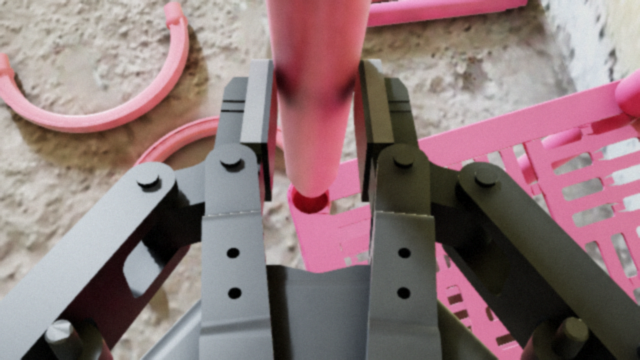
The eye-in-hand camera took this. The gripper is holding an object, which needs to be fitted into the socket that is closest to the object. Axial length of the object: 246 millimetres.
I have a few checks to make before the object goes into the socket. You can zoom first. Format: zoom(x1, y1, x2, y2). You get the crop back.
zoom(260, 130, 370, 240)
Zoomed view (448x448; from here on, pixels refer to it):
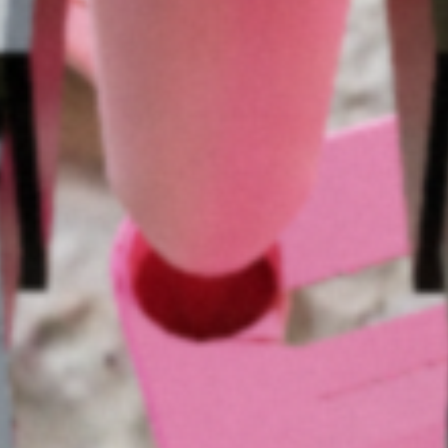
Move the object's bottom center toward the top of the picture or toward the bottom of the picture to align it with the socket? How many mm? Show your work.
Bottom at [210, 206], socket at [204, 266]
Gap along the axis ≈ 31.4 mm
Pushed straight in, it lands at [211, 255]
Its miss has a component of 10.9 px toward the top of the picture
Scale that way ≈ 7.09 px/mm
Offset = 10.9 / 7.09 = 1.5 mm
So: 1.5 mm down
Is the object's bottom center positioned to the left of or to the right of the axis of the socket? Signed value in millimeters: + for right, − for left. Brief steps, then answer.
Bottom at [210, 206], socket at [204, 266]
Gap along the axis ≈ 31.4 mm
Pushed straight in, it lands at [211, 255]
Its miss has a component of 6.7 px right
Scale that way ≈ 7.23 px/mm
Offset = 6.7 / 7.23 = 0.9 mm
So: 0.9
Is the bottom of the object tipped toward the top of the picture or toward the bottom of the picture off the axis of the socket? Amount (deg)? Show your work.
Bottom at [210, 206]
50 mm back along its center line: [214, 86]
If it were straight, that would be at [208, 103]
The difference has a component of 17.3 px toward the top of the picture
At about 9.17 px/mm, that's 17.3 / 9.17 = 1.9 mm
Its top leans asin(1.9 / 50) = 2° that way, so its bottom points toward the bottom of the picture
So: 2° down
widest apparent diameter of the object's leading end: 143 px
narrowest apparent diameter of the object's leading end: 138 px
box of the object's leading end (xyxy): [138, 137, 282, 275]
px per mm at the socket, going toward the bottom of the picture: 7.1
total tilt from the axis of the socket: 2°
